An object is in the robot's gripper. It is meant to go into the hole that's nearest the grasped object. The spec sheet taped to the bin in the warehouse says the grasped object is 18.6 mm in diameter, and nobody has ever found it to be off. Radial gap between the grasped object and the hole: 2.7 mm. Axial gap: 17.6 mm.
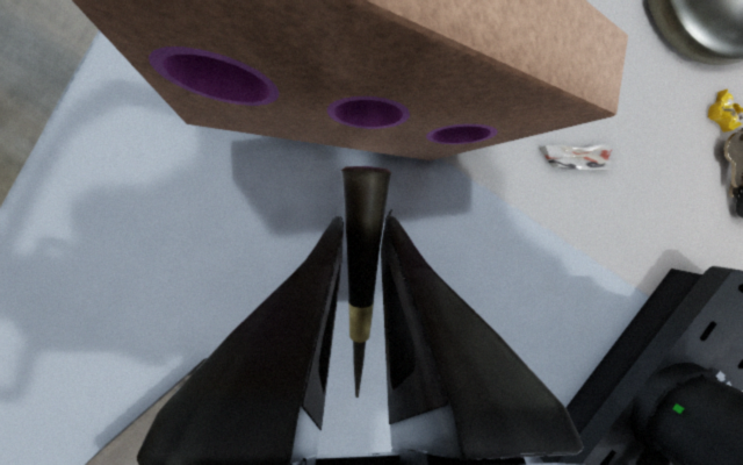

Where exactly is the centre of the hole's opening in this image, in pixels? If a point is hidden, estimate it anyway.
[368, 115]
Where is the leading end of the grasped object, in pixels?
[366, 166]
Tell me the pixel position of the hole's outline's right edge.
[402, 116]
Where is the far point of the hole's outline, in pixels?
[368, 126]
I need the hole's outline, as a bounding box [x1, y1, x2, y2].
[334, 99, 402, 126]
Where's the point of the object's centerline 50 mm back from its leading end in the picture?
[361, 291]
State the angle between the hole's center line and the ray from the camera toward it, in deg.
70°
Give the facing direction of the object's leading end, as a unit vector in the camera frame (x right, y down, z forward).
[0.05, -0.97, -0.25]
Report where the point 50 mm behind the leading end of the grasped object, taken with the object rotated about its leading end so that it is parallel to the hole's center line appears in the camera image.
[362, 299]
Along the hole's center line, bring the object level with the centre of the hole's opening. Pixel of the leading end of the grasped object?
[368, 114]
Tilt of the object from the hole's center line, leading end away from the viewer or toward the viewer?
toward
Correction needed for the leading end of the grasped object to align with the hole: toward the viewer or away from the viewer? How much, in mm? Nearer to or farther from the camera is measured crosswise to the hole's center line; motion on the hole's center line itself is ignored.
away, 0.6 mm
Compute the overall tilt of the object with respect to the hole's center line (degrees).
8°
